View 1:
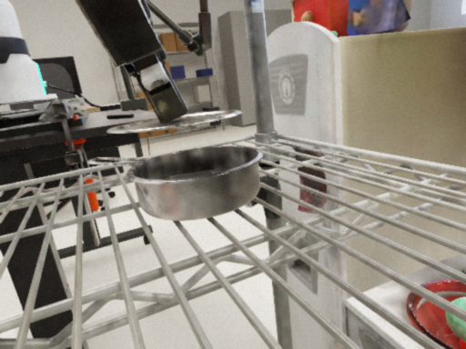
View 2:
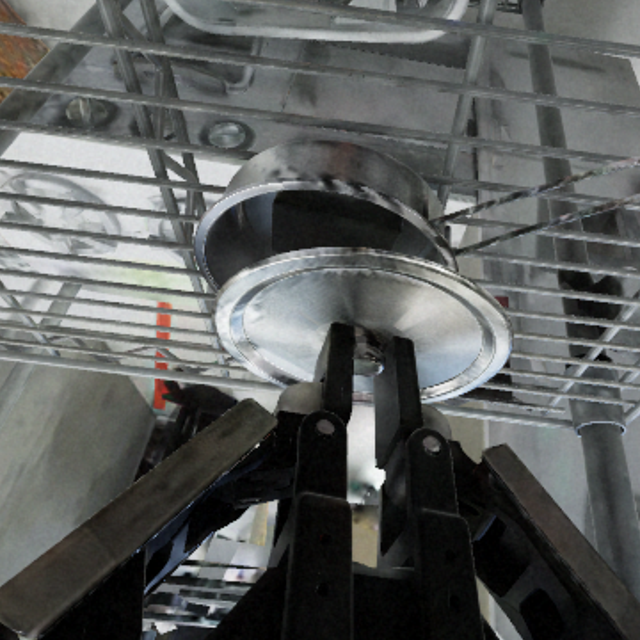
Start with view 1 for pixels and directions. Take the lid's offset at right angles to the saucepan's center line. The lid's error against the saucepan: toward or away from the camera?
Away
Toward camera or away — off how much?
15.0 mm away from the camera.
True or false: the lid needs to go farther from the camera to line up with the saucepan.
False
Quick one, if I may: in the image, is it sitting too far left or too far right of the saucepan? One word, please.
left
